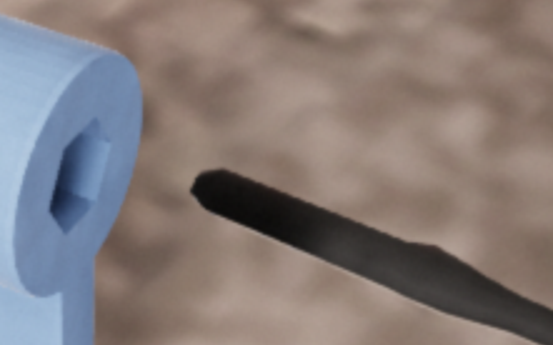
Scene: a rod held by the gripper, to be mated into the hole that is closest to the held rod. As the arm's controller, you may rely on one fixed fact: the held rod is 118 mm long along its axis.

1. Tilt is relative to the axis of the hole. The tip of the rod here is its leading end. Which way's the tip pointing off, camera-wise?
Toward the camera.
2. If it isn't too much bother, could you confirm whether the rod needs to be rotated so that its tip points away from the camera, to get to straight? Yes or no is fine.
Yes
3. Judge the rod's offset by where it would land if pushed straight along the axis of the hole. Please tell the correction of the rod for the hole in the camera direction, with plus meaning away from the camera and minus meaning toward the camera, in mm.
+2.5 mm
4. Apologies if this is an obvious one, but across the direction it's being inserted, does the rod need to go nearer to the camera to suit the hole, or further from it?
further
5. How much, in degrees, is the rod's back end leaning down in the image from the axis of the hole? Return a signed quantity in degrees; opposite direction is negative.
3.3
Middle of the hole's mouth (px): [80, 176]
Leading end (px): [197, 183]
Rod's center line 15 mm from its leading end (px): [383, 260]
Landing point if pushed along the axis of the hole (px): [78, 141]
